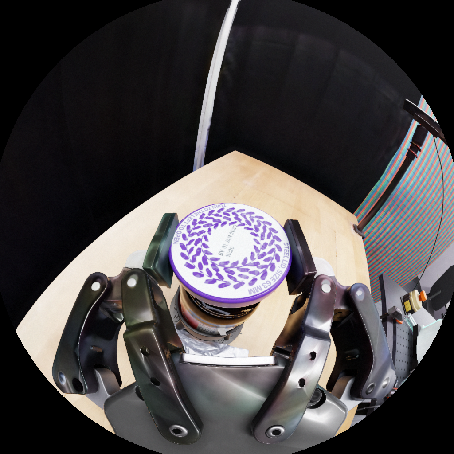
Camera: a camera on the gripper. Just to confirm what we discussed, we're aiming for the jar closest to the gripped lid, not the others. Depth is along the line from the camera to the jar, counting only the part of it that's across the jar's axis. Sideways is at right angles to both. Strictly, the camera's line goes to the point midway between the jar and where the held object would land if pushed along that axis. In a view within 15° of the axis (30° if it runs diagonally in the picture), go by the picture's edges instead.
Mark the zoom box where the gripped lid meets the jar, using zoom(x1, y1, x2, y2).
zoom(130, 170, 330, 370)
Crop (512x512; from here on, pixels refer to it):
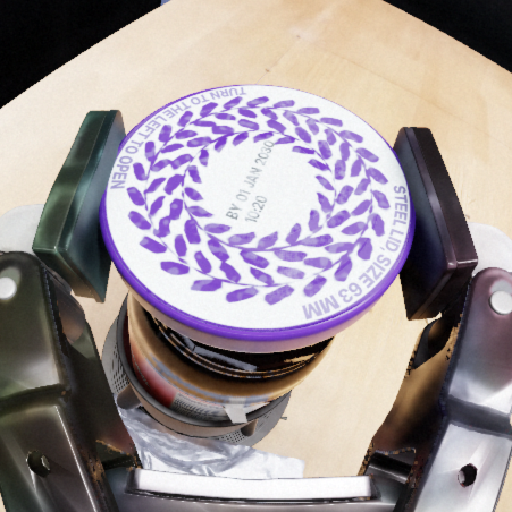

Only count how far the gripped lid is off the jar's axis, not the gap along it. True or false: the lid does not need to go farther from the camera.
False

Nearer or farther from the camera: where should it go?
farther

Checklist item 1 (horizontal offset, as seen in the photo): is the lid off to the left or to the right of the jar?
Left

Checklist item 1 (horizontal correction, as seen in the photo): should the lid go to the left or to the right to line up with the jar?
Right
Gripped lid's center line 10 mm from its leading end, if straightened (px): [268, 181]
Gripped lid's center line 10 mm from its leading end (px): [259, 179]
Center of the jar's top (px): [257, 258]
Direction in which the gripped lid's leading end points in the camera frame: [-0.03, 0.71, 0.71]

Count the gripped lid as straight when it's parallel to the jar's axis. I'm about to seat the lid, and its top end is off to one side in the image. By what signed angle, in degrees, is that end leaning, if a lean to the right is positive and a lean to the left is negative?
-10.7°
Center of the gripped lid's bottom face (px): [257, 208]
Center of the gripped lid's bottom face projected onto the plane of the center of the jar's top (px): [235, 258]
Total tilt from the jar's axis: 11.0°
